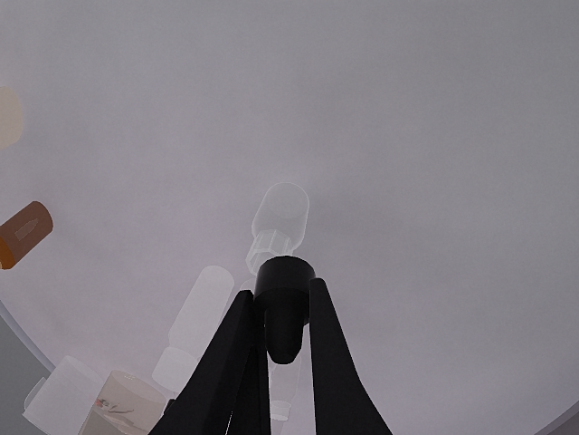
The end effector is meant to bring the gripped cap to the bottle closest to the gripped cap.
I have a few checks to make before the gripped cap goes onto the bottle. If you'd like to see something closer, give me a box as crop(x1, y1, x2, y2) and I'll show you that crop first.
crop(190, 235, 390, 435)
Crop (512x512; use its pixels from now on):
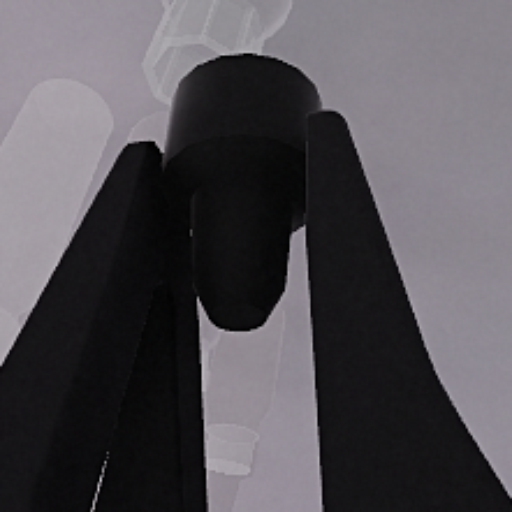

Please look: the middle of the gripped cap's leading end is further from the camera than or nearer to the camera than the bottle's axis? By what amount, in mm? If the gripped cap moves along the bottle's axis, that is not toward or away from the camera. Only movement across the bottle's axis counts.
0.6 mm further

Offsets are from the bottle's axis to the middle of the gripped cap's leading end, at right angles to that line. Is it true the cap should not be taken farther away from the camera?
Yes

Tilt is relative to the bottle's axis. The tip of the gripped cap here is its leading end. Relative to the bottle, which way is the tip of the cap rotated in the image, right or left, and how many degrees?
Left, 6 degrees
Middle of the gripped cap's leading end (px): (247, 110)
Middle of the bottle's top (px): (195, 78)
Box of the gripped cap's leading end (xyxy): [172, 53, 322, 160]
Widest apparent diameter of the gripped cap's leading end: 150 px
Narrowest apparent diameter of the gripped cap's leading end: 107 px
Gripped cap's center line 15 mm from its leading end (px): (240, 205)
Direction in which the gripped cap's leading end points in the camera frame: [0.04, -0.53, 0.85]
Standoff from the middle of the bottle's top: 2.6 mm
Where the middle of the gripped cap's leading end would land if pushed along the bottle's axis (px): (250, 96)
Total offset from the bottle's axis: 7.1 mm
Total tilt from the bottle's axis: 6°
